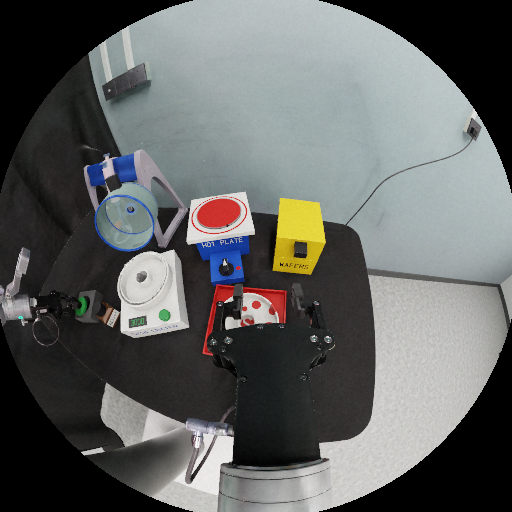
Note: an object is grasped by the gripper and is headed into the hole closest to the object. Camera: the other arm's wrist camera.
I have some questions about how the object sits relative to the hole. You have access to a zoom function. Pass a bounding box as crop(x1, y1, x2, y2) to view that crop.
crop(30, 280, 130, 380)
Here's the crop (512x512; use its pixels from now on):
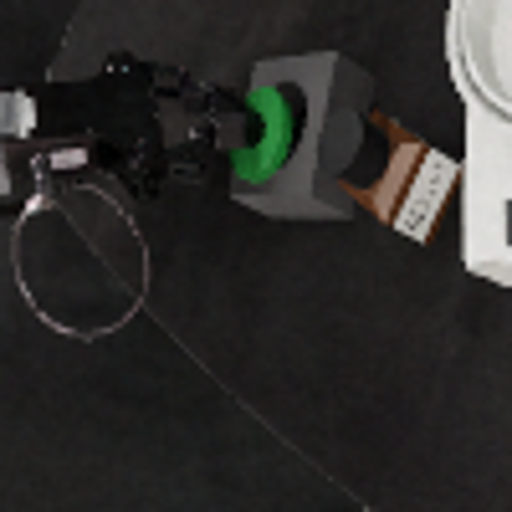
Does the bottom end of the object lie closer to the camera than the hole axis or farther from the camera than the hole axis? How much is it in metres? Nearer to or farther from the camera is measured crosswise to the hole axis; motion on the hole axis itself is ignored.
Can't tell exactly from this view: somewhere between 0.010 m closer and 0.013 m farther. A closer look or another angle would help.
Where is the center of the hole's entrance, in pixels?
[277, 125]
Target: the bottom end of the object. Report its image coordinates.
[264, 136]
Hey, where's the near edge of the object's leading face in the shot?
[287, 151]
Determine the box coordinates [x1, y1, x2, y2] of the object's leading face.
[237, 92, 293, 182]
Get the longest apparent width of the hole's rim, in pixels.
96
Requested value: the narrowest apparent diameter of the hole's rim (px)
53
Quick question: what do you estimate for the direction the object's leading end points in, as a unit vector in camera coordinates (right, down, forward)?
[0.01, 0.56, 0.83]
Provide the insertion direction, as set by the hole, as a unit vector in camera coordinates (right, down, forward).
[0.01, 0.58, 0.82]
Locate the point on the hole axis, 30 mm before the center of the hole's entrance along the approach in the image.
[241, 102]
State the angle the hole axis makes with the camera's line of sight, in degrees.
55.1
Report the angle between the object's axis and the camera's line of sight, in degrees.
55.0
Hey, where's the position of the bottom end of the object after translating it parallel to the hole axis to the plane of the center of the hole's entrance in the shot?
[269, 139]
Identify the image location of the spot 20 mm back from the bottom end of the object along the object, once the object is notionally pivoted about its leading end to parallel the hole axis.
[240, 121]
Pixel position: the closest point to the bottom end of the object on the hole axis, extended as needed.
[272, 122]
